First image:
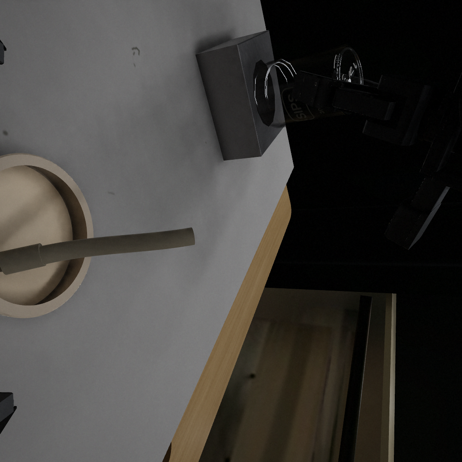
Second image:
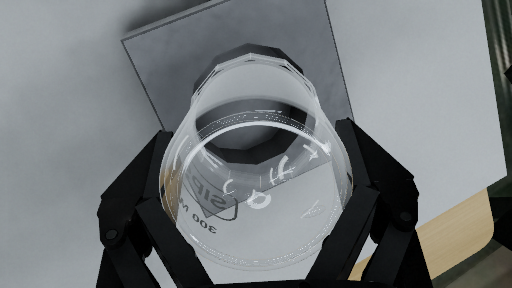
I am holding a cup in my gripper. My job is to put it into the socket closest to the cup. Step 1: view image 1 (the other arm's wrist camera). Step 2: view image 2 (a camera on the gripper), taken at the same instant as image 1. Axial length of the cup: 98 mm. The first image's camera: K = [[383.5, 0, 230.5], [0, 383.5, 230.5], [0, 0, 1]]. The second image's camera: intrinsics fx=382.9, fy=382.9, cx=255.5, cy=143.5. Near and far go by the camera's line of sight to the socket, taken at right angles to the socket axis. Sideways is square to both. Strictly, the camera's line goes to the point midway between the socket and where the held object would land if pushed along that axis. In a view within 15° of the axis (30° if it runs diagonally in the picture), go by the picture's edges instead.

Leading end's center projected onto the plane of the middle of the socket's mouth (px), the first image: x=264, y=97
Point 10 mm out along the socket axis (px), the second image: x=257, y=111
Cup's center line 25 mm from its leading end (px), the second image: x=255, y=131
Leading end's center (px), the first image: x=273, y=95
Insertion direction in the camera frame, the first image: [-0.90, 0.02, 0.43]
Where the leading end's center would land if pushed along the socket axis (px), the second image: x=250, y=113
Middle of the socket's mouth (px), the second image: x=252, y=107
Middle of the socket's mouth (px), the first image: x=264, y=93

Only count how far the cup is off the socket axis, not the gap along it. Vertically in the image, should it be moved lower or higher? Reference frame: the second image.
Higher

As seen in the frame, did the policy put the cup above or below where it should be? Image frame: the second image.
Below
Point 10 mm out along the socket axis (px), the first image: x=272, y=92
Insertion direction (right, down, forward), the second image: [-0.28, -0.33, 0.90]

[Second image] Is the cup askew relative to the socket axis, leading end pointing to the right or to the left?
Right

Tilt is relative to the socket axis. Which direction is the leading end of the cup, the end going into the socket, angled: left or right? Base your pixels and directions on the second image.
right
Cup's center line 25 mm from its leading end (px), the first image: x=291, y=91
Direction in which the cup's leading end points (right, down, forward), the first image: [-0.76, -0.05, 0.65]
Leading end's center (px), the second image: x=255, y=118

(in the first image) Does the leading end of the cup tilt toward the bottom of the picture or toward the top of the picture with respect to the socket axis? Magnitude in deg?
2° down

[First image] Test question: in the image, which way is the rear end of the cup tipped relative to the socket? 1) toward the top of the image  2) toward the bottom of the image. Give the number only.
1
